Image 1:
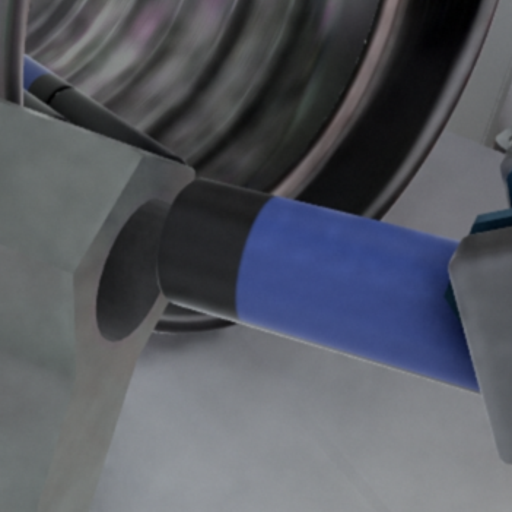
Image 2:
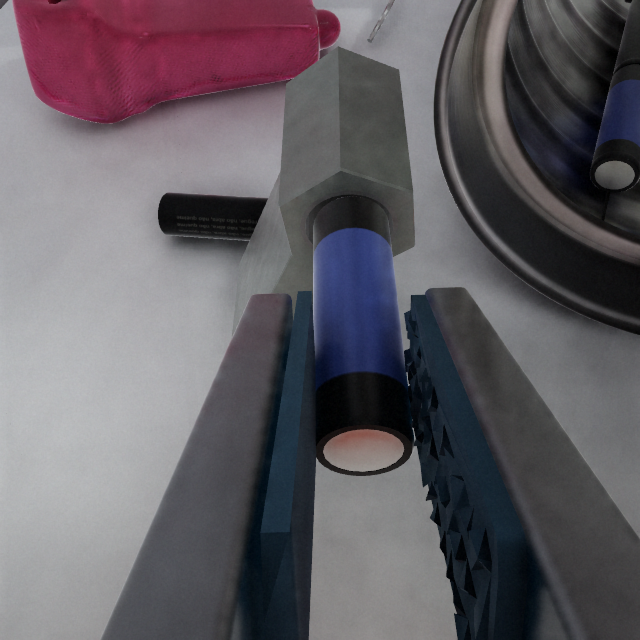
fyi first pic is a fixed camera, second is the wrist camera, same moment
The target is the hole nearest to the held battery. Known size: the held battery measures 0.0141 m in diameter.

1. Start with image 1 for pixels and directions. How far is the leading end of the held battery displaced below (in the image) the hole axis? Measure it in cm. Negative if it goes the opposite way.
-0.5
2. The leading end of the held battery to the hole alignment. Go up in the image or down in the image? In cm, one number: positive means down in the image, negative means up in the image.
0.5
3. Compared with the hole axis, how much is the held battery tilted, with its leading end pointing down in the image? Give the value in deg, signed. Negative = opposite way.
5
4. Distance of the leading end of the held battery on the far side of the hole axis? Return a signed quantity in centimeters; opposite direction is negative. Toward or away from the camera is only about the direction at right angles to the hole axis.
-0.3
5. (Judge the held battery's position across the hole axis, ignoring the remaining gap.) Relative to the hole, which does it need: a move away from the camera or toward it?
away
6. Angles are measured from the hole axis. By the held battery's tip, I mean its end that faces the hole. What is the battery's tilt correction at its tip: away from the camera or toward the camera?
The tip needs 2° toward the camera.
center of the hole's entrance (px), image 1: (138, 271)
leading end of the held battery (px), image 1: (174, 237)
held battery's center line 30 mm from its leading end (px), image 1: (437, 309)
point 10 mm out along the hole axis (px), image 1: (213, 301)
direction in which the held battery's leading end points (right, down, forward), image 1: [-0.91, -0.29, 0.28]
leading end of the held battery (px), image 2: (350, 220)
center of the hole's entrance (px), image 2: (349, 227)
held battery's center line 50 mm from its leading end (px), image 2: (363, 449)
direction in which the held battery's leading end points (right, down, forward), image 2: [0.00, -0.74, 0.68]
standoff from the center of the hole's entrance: 0.4 cm
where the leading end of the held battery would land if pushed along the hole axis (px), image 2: (350, 205)
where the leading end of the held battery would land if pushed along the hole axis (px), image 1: (143, 225)
